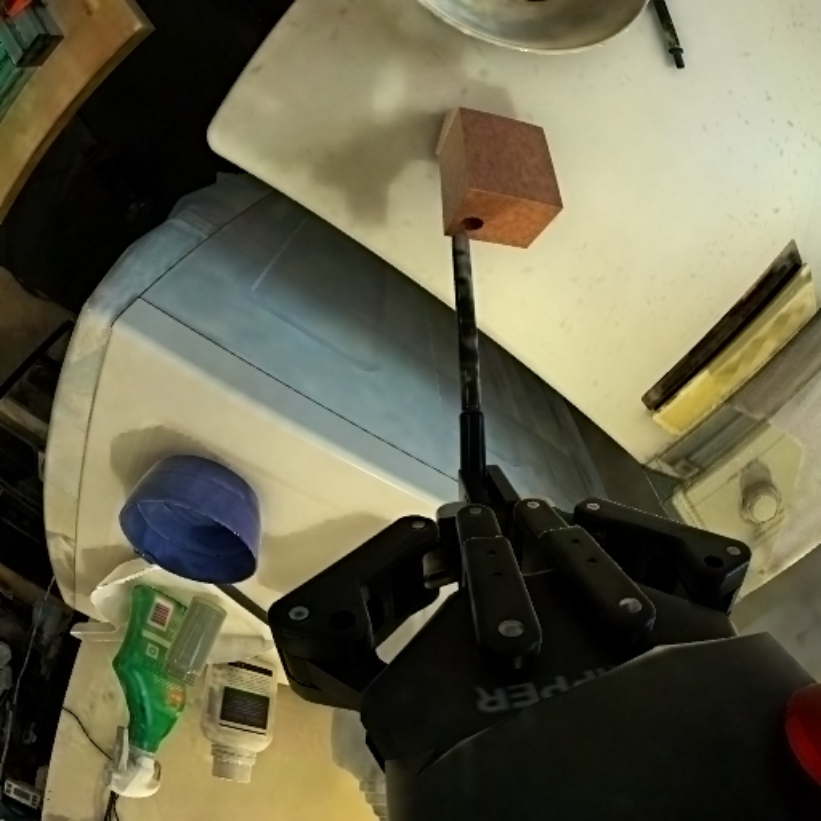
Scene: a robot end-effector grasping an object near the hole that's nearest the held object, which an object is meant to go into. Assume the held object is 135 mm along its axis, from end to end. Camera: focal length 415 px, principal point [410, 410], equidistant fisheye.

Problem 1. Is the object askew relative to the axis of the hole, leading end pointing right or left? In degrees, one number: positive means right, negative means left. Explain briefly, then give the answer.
Leading end at [459, 236]
50 mm back along its center line: [467, 334]
If it were straight, that would be at [466, 334]
The difference has a component of 1.5 px right
At about 2.33 px/mm, that's 1.5 / 2.33 = 0.6 mm
Its back end leans asin(0.6 / 50) = 1° that way, so its leading end points left
Answer: -1

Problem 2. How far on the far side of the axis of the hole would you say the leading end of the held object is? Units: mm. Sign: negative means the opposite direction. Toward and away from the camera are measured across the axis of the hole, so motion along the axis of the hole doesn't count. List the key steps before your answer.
Leading end at [459, 236], hole at [471, 223]
Gap along the axis ≈ 3.9 mm
Pushed straight in, it lands at [459, 229]
Its miss has a component of 4.8 px away from the camera
Scale that way ≈ 1.17 px/mm
Offset = 4.8 / 1.17 = 4.1 mm
Answer: +4.1
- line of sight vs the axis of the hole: 55 degrees
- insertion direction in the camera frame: [-0.01, -0.99, 0.16]
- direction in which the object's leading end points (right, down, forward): [-0.02, -0.99, 0.16]
